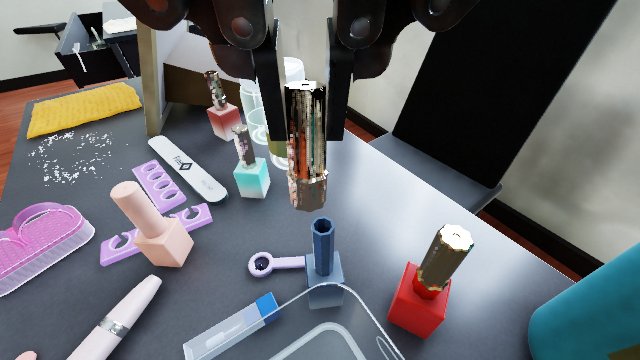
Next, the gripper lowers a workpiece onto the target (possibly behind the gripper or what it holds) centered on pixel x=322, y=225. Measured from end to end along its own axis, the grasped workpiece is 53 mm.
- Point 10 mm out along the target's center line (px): (322, 214)
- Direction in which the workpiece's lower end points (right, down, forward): [0.00, 0.84, 0.54]
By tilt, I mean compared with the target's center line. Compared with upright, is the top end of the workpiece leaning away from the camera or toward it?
away
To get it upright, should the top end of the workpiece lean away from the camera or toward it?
toward
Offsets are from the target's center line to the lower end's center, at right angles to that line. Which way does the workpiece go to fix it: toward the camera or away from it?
Away from the camera, 4.6 mm.
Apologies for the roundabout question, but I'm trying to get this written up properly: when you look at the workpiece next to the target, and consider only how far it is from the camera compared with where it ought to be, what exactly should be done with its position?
Move it farther from the camera
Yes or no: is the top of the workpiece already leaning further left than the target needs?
no
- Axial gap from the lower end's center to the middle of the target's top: 26.6 mm
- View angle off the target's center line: 36°
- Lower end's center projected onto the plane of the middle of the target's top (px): (311, 233)
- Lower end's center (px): (308, 200)
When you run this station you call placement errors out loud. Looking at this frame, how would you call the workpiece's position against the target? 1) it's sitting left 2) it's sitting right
1
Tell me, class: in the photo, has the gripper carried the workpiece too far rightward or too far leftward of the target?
It has carried it too far leftward.
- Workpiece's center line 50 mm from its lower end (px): (305, 93)
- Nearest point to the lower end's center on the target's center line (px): (322, 193)
